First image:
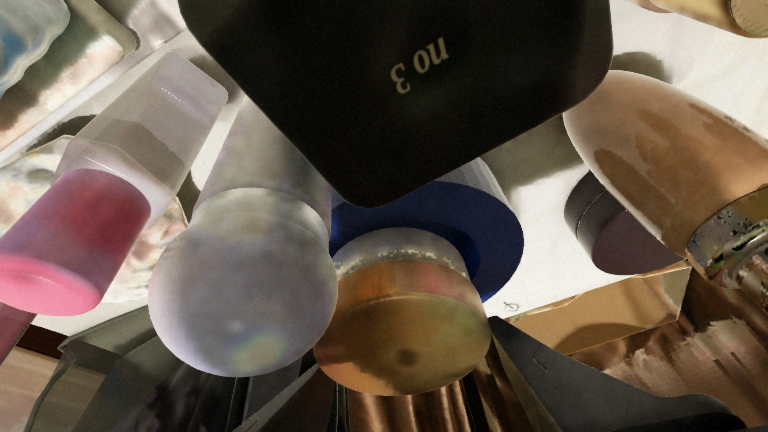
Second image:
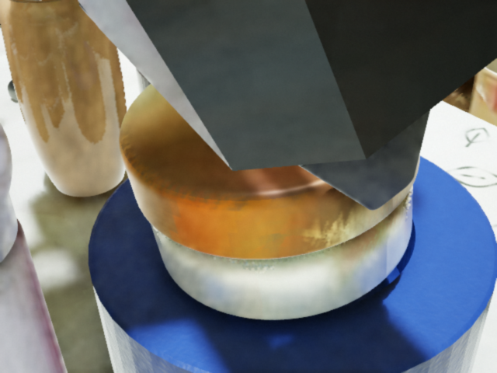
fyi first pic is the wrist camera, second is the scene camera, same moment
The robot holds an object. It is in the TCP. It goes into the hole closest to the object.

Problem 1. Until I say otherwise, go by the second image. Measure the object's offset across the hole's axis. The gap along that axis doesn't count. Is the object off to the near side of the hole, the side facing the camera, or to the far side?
near

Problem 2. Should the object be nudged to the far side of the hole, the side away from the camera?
Yes

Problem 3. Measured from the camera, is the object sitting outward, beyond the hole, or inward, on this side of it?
Inward

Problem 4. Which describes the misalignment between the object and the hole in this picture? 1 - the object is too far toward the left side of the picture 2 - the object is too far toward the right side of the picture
1

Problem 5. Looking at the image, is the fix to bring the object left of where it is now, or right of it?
The fix is to bring it right.

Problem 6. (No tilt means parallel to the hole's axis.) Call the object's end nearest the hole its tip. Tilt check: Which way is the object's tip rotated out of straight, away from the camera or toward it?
The tip is rotated 4° away from the camera.

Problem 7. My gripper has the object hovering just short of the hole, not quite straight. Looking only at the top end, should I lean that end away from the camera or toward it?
Away from the camera.

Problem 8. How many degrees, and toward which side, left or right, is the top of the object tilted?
6 degrees, left
